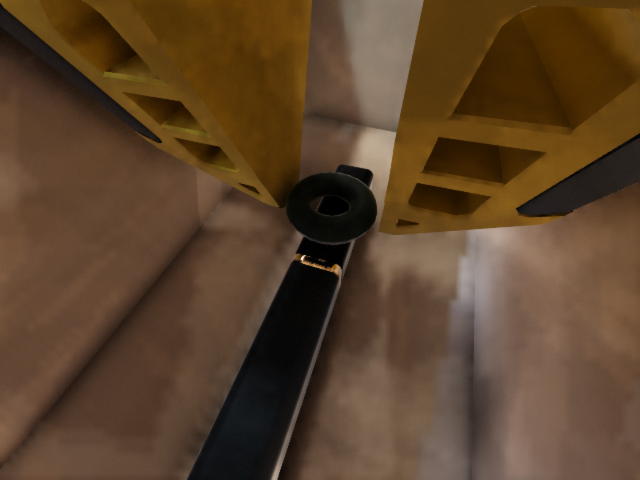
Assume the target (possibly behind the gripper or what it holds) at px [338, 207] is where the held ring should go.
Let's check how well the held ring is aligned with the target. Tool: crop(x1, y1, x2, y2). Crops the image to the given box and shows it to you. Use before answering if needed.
crop(190, 120, 450, 380)
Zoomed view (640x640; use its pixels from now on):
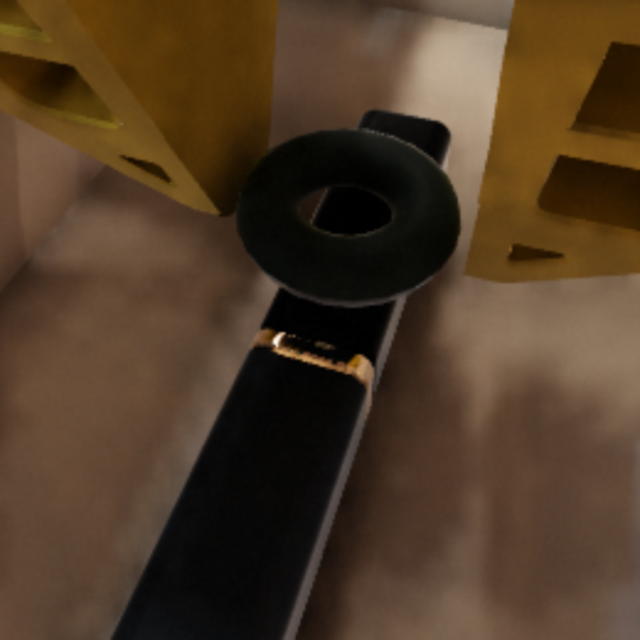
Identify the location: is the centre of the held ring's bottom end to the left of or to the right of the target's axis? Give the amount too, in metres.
0.002 m left
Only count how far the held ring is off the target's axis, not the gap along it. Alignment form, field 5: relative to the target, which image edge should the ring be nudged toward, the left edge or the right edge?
Right edge
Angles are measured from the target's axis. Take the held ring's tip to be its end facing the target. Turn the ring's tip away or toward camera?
away
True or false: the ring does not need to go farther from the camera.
False
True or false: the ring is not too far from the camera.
True
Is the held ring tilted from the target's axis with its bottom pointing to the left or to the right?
Left
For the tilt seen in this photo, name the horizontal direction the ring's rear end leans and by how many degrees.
Right, 2°
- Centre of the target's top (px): [365, 215]
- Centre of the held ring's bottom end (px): [346, 229]
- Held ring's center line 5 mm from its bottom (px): [348, 197]
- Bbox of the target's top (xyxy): [250, 103, 452, 374]
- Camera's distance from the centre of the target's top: 8.1 cm
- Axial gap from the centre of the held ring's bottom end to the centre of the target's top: 0.004 m
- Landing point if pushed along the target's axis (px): [346, 252]
